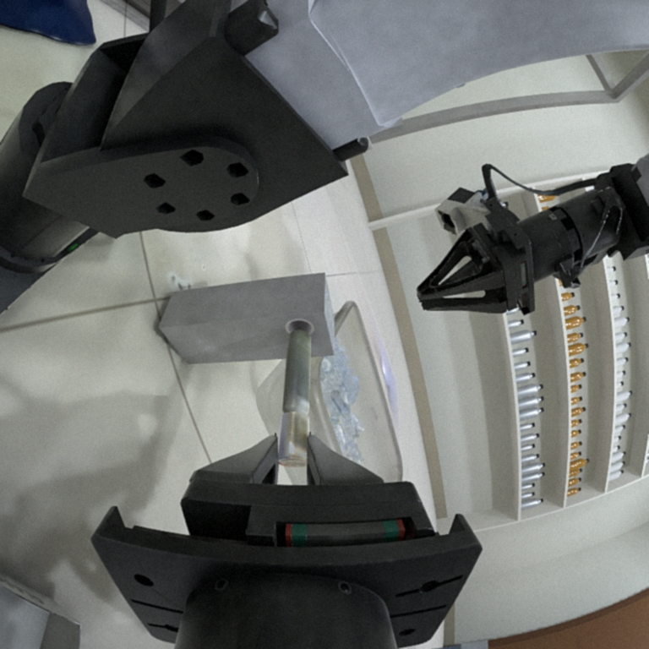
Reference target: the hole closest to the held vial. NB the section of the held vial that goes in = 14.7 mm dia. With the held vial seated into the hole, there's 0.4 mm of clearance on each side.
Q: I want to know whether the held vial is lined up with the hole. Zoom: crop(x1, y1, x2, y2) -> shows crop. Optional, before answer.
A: crop(250, 290, 380, 420)
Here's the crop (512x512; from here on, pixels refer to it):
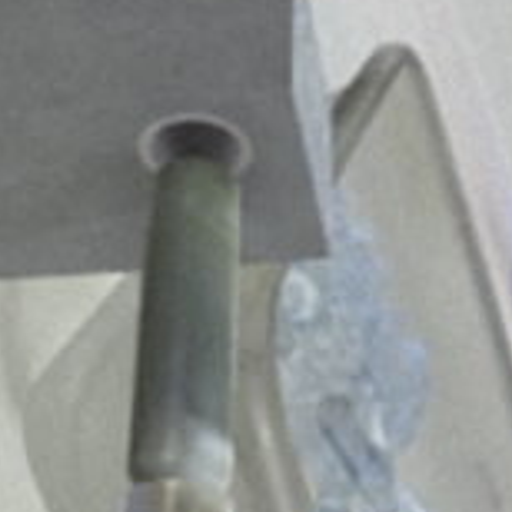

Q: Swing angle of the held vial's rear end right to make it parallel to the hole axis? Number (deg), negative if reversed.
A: -1

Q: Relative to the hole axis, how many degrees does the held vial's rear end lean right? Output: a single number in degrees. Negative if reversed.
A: 1

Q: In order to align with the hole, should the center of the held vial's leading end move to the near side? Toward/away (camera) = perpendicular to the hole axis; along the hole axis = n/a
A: Yes

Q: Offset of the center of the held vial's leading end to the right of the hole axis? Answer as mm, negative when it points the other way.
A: 0

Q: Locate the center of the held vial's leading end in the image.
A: (194, 182)

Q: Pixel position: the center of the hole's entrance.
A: (195, 150)

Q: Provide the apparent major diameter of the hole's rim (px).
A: 95 px

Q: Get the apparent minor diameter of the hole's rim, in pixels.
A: 58 px

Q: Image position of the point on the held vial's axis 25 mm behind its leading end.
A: (187, 313)

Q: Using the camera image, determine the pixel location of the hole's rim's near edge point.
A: (197, 120)

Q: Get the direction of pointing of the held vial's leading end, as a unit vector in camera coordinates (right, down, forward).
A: [0.00, -0.75, 0.66]

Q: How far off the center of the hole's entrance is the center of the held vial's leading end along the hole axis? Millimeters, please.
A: 5 mm

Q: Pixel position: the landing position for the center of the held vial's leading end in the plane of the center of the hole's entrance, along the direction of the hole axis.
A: (196, 158)
